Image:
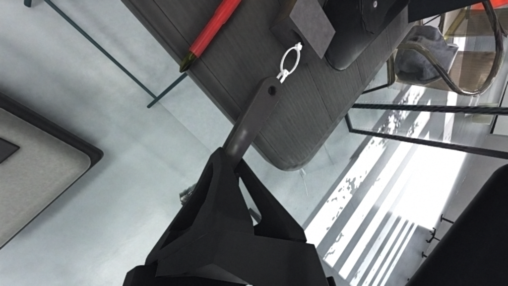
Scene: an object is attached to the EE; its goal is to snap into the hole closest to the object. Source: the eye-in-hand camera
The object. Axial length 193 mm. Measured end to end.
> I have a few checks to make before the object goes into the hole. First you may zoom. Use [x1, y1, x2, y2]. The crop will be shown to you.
[250, 0, 350, 100]
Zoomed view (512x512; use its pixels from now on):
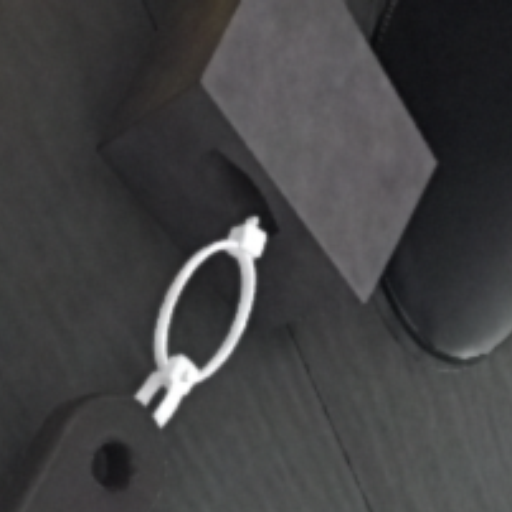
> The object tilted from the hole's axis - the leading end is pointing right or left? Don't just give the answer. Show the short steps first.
Leading end at (257, 223)
30 mm back along its center line: (162, 385)
If it were straight, that would be at (174, 384)
The difference has a component of 10.8 px left
At about 6.09 px/mm, that's 10.8 / 6.09 = 1.8 mm
Its back end leans asin(1.8 / 30) = 3° that way, so its leading end points right
Answer: Right
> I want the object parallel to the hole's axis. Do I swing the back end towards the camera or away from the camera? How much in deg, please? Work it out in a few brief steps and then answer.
Leading end at (257, 223)
30 mm back along its center line: (162, 385)
If it were straight, that would be at (174, 384)
The difference has a component of 8.0 px away from the camera
At about 3.03 px/mm, that's 8.0 / 3.03 = 2.6 mm
Its back end leans asin(2.6 / 30) = 5° that way, so its leading end points towards the camera
Answer: Towards, 5 degrees
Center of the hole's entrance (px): (240, 195)
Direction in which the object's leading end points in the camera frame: [0.51, -0.86, -0.05]
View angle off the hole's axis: 53 degrees
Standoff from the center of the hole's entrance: 2.8 mm
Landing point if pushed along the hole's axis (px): (265, 208)
